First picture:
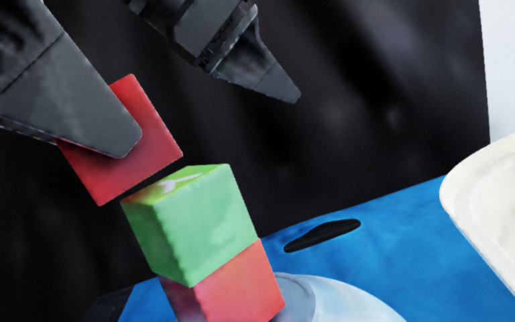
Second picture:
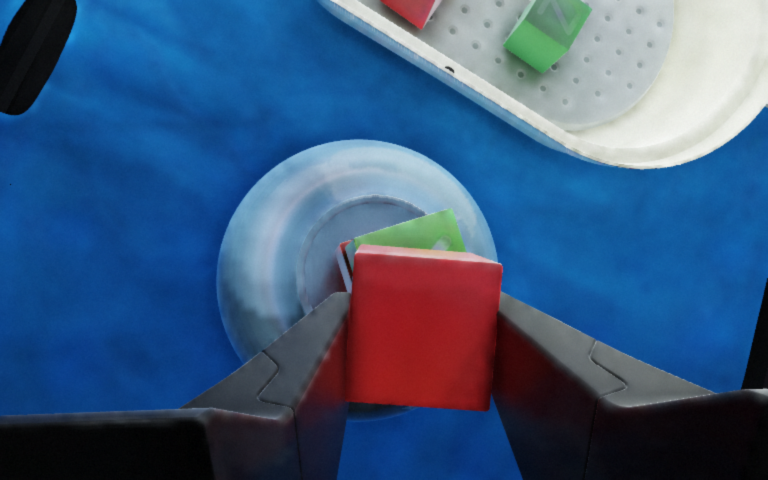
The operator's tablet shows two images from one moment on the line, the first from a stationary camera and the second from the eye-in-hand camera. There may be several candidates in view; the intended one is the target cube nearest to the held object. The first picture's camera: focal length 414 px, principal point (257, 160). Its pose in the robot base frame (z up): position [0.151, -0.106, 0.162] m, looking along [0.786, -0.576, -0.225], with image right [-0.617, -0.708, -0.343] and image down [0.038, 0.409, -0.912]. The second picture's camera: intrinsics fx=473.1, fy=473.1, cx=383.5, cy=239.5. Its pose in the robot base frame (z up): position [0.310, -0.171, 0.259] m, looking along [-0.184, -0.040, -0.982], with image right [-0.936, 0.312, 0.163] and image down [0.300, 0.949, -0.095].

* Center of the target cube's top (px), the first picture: (172, 182)
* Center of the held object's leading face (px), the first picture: (143, 178)
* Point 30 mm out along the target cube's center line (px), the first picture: (136, 98)
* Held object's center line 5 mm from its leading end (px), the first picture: (135, 166)
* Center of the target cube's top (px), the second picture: (421, 274)
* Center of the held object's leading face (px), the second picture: (411, 305)
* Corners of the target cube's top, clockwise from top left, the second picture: (352, 238), (453, 206), (487, 309), (387, 345)
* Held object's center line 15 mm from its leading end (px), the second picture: (416, 317)
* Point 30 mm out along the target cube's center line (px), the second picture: (455, 271)
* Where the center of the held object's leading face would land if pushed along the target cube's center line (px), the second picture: (407, 304)
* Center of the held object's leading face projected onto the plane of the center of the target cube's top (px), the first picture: (148, 190)
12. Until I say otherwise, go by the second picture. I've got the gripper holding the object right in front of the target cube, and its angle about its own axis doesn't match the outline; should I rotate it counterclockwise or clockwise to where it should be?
Rotate it 22.3° counterclockwise.
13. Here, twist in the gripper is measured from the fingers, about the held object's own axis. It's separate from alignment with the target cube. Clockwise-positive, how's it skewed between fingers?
+6.4°
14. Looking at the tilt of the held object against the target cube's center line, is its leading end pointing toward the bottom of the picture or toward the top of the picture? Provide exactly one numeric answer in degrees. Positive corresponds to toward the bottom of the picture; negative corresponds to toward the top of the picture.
-8.3
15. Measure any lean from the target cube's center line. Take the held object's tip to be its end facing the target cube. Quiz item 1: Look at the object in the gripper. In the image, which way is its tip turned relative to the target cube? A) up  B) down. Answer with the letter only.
A
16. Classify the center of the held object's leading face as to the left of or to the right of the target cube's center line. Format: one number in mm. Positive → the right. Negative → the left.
-3.7
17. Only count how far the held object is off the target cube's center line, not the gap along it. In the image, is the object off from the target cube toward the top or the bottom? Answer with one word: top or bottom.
bottom
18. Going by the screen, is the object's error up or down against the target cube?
The error is down on the screen.
